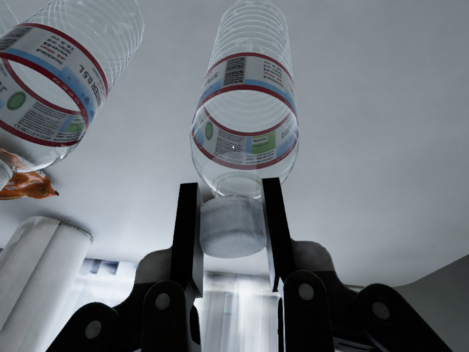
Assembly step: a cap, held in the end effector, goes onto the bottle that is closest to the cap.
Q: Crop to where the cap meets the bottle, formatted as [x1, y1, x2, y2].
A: [140, 70, 340, 270]
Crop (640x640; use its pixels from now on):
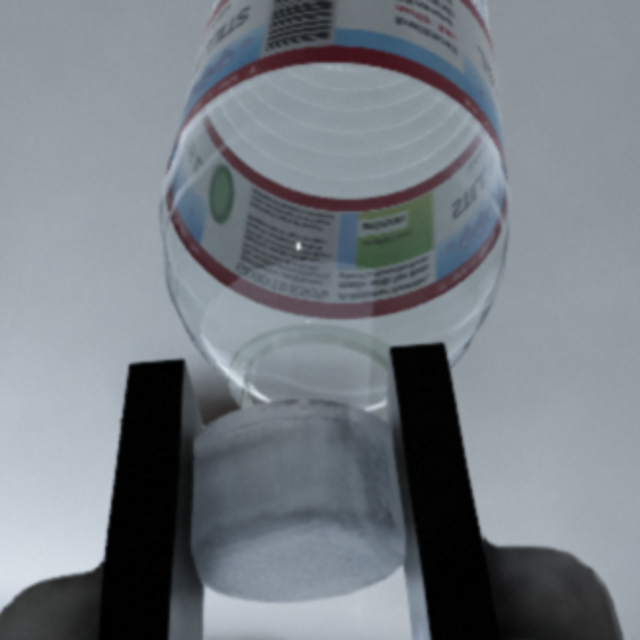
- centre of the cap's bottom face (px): (292, 460)
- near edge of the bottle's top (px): (326, 331)
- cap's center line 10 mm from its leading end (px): (297, 529)
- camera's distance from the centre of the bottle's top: 13.6 cm
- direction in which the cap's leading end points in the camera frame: [-0.07, -0.78, 0.62]
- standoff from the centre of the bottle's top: 21 mm
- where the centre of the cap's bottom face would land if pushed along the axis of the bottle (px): (304, 337)
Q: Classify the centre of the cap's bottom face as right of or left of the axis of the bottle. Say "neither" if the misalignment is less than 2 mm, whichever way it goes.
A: left
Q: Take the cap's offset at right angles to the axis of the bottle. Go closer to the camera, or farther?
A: Farther.
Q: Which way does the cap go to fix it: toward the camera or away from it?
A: Away from the camera, 13 mm.
